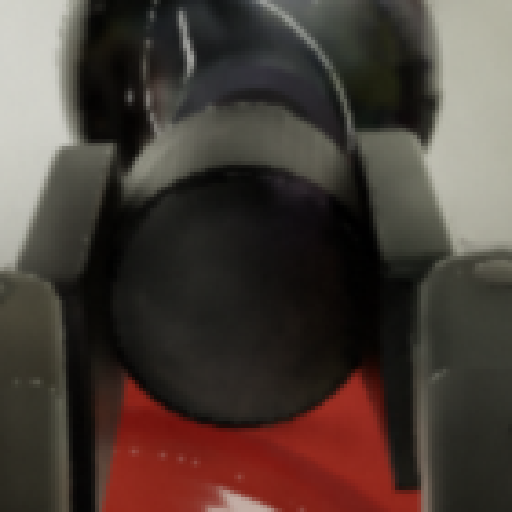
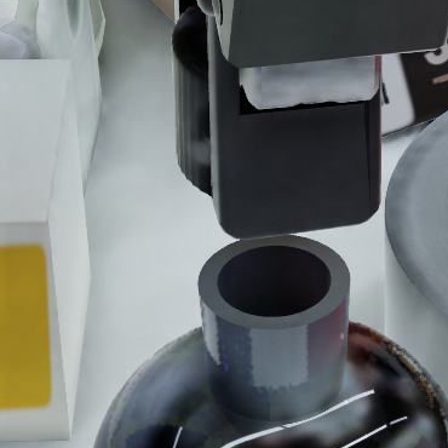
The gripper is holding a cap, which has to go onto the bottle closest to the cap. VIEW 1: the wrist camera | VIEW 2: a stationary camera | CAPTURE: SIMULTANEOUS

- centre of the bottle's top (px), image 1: (255, 152)
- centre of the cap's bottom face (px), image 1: (241, 224)
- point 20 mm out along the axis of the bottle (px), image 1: (258, 207)
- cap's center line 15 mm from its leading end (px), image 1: (243, 277)
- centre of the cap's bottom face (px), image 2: (272, 151)
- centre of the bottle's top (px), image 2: (274, 280)
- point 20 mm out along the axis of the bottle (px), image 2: (269, 169)
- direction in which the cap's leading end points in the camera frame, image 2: [-0.03, 0.79, 0.61]
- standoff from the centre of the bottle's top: 24.5 mm
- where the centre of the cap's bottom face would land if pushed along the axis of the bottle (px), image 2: (277, 288)
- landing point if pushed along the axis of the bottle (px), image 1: (239, 154)
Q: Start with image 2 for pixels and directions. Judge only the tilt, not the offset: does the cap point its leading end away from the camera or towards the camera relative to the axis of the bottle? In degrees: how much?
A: 0 degrees
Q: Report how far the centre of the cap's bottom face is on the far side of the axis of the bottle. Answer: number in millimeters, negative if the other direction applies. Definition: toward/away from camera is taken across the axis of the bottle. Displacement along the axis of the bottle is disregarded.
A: -1.9
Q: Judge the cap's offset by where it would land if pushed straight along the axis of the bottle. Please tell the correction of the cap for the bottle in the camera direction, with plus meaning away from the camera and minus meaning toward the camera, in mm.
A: +1.9 mm
